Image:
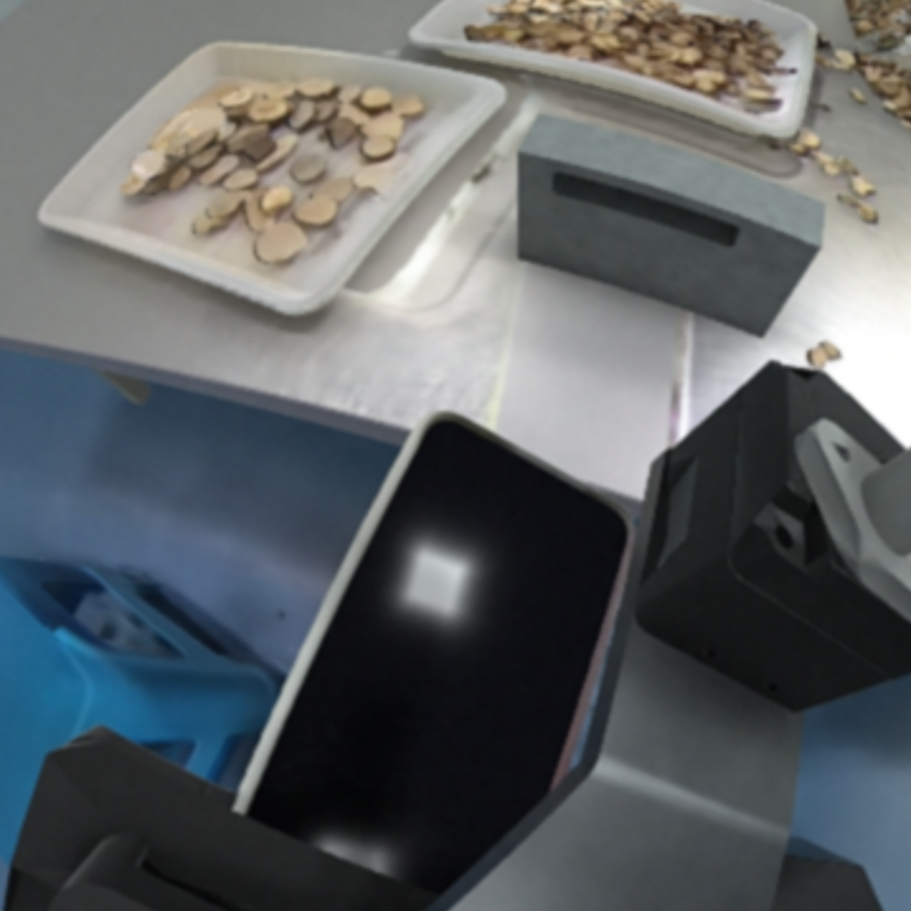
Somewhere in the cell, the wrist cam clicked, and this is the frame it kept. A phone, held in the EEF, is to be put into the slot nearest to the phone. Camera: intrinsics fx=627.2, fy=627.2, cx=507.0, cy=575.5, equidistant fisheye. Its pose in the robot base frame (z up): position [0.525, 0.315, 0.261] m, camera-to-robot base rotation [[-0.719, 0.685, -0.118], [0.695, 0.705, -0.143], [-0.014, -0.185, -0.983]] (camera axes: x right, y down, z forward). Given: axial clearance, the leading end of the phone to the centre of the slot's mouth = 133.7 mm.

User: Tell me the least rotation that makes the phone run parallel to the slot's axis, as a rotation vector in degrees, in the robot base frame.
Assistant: [-7, 13, 0]

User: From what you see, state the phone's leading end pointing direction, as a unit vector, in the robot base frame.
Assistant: [-0.87, -0.43, -0.25]

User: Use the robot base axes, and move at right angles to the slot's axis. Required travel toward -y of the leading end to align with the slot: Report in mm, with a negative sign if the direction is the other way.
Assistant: -4.7

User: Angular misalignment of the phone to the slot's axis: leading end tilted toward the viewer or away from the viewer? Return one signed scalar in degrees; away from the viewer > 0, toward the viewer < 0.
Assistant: 15

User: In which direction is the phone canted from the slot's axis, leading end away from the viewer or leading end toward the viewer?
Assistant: away

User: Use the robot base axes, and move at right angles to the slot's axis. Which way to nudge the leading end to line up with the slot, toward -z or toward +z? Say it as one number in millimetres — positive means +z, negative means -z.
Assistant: -8.8

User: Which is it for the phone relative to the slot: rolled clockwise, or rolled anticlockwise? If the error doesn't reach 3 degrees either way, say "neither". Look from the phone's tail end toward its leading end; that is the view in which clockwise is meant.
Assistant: clockwise

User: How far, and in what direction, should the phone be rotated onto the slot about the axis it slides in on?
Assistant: 19 degrees counterclockwise

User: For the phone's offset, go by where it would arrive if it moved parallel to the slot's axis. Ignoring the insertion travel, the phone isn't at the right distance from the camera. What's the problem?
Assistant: It's too close to the camera.

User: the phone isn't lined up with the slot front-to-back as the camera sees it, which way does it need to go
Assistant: back, away from the camera

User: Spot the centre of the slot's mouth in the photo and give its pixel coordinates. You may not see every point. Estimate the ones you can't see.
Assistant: (645, 207)

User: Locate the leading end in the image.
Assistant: (536, 464)

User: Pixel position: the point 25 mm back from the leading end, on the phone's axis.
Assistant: (511, 527)

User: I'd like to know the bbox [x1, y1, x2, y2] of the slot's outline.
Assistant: [551, 170, 742, 248]

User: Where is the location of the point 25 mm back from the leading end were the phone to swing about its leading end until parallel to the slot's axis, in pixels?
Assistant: (511, 535)

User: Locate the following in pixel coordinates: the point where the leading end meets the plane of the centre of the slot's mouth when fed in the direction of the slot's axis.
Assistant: (636, 190)

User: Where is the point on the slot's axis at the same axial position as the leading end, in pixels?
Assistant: (550, 478)
